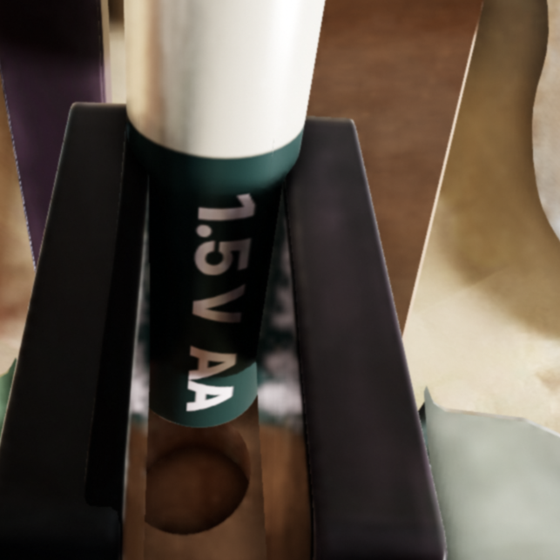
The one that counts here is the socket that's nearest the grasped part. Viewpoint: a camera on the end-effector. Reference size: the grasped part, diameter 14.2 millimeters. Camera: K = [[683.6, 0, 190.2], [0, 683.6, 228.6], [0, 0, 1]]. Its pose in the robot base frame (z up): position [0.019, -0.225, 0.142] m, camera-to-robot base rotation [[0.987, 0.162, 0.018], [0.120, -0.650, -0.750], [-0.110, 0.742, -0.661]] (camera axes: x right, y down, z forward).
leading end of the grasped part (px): (196, 378)
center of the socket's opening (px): (185, 467)
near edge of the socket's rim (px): (198, 532)
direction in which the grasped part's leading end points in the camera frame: [-0.04, 0.77, 0.63]
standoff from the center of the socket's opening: 12.4 mm
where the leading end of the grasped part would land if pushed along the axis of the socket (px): (205, 429)
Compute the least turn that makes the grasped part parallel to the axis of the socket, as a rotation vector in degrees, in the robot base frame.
[9, 2, 7]
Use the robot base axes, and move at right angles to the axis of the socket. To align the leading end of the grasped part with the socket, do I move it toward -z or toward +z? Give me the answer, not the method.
+z
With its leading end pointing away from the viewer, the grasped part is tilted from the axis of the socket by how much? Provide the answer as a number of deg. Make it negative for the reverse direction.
-7
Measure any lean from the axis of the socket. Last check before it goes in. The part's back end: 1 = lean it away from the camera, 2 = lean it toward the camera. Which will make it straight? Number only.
2
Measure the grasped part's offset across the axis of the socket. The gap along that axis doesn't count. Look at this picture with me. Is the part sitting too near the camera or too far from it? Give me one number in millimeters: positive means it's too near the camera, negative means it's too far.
-4.2 mm
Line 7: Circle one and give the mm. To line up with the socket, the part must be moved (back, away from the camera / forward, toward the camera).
Forward, toward the camera, 4.2 mm
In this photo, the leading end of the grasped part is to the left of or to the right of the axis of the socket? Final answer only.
right
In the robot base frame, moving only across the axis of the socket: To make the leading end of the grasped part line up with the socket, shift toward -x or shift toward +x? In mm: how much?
-x, 1.9 mm
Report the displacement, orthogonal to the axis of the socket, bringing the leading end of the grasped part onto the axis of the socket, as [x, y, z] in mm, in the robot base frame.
[-1.9, -0.4, 5.0]
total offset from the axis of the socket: 5.3 mm
